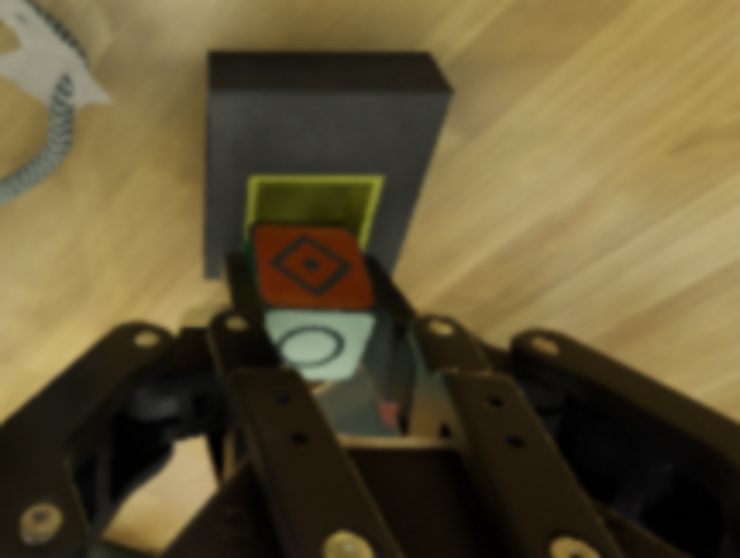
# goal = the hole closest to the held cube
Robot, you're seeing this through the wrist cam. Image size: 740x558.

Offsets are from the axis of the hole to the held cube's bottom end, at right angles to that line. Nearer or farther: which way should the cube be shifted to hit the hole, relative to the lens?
Nearer
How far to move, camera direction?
6 mm toward the camera.
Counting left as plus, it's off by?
6 mm
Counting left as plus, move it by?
-6 mm
